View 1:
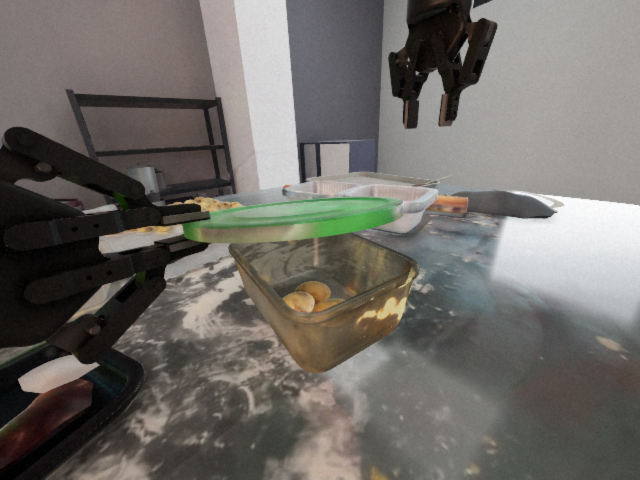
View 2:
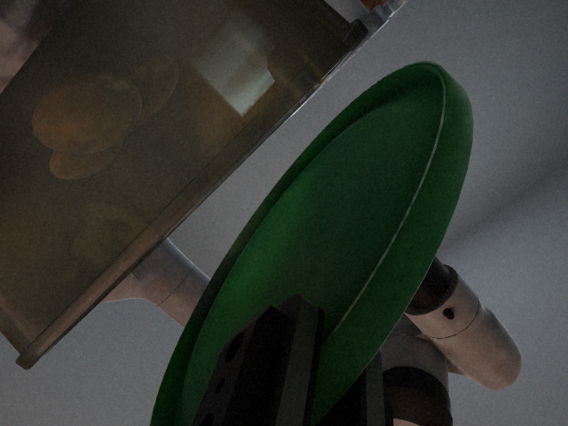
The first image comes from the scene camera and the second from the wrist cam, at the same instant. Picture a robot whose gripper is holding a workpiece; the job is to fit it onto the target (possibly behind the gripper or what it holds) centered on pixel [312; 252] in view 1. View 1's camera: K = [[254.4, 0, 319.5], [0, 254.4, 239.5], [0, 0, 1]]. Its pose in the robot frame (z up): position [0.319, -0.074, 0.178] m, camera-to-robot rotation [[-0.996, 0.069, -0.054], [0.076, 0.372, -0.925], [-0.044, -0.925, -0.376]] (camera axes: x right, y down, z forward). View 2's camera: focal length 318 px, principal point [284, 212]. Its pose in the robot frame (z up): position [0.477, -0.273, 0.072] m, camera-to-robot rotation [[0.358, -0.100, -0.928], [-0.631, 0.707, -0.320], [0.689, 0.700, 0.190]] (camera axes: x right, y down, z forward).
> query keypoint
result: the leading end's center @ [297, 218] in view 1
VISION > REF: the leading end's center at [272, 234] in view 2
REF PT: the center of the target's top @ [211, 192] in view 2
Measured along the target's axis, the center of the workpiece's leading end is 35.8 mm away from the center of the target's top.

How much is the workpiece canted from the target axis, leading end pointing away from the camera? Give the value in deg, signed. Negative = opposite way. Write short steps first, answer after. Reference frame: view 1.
If it were straight, the workpiece would be seen about 73° from end-on
It's seen about 82° from end-on
Its rear end leans 82 - 73 = 9° further from the camera, so its leading end points nearer to the camera
Final answer: -9

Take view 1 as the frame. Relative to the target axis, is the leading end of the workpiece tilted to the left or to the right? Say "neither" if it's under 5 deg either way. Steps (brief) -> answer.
Leading end at [297, 218]
10 mm back along its center line: [296, 207]
If it were straight, that would be at [296, 208]
The difference has a component of 0.3 px to the left
At about 1.05 px/mm, that's 0.3 / 1.05 = 0.3 mm
Its rear end leans asin(0.3 / 10) = 2° that way, so its leading end points to the right
Final answer: neither

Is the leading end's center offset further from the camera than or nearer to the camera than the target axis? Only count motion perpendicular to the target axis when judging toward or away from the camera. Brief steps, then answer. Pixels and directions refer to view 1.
View 1: leading end at [297, 218], target at [312, 252]
View 2: leading end at [272, 234], target at [211, 192]
Let g be the gap along the axis, d the offset away from view 1's camera, and s the offset to the right in view 1
s ≈ -13.1 mm
In view 1 it looks 33.9 mm out along the axis: 0.91 g + 0.42 d + 0.01 s = 33.9
In view 2 it looks -6.4 mm across the axis (down is positive): -0.98 d + 0.21 s = -6.4
Solving: g = 35.7 mm, d = 3.7 mm
Final answer: Further

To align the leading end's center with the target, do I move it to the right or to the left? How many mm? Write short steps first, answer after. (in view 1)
Leading end at [297, 218], target at [312, 252]
Gap along the axis ≈ 35.8 mm
Pushed straight on, it lands at [299, 251]
Its miss has a component of 12.9 px to the left
Scale that way ≈ 0.98 px/mm
Offset = 12.9 / 0.98 = 13.2 mm
Final answer: 13.2 mm right
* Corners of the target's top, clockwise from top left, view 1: [222, 241], [319, 218], [433, 265], [297, 330]
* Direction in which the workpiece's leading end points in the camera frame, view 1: [0.08, 0.97, 0.22]
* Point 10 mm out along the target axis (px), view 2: [225, 206]
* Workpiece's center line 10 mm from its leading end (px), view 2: [288, 245]
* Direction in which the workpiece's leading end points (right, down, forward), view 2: [-0.79, -0.57, -0.21]
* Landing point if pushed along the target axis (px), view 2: [220, 182]
